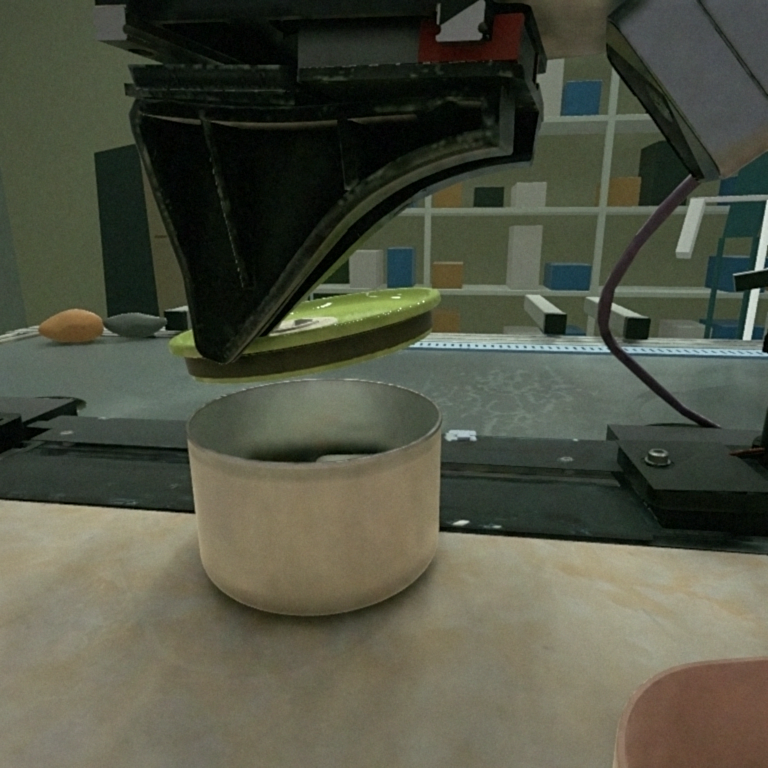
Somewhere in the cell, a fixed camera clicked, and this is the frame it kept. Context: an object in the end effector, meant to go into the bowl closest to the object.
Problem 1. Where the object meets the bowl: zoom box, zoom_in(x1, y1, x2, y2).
zoom_in(110, 160, 510, 560)
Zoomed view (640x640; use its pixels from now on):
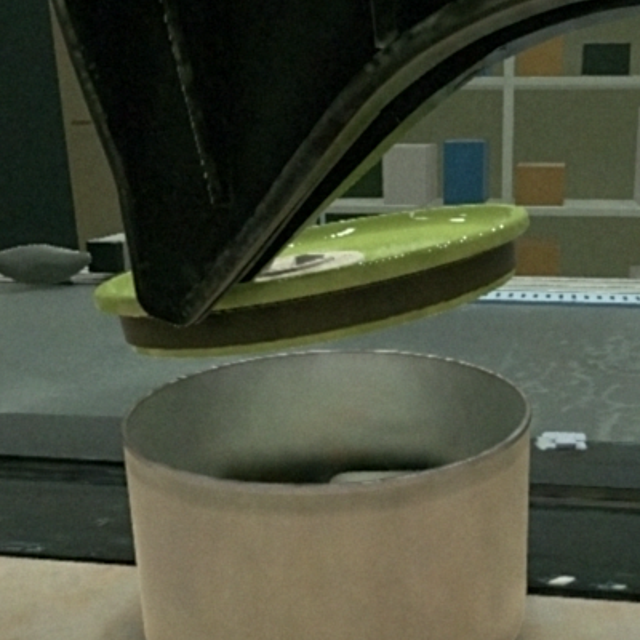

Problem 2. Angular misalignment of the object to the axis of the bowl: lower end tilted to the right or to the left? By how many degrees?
10° right

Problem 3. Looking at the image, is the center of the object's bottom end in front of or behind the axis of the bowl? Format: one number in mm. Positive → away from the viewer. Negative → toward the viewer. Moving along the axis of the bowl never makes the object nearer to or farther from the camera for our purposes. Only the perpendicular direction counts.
1

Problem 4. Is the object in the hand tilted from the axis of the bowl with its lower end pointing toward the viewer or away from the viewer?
toward
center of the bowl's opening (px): (331, 406)
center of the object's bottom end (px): (326, 301)
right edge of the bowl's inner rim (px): (521, 398)
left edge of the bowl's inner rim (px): (130, 414)
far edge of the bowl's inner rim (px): (329, 356)
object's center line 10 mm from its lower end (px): (319, 265)
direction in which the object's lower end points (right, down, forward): [0.17, 0.95, 0.25]
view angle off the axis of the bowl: 72°

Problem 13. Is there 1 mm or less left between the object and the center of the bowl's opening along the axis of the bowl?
no
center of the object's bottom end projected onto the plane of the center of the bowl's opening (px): (330, 406)
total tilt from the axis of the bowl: 10°
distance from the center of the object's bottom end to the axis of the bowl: 1 mm
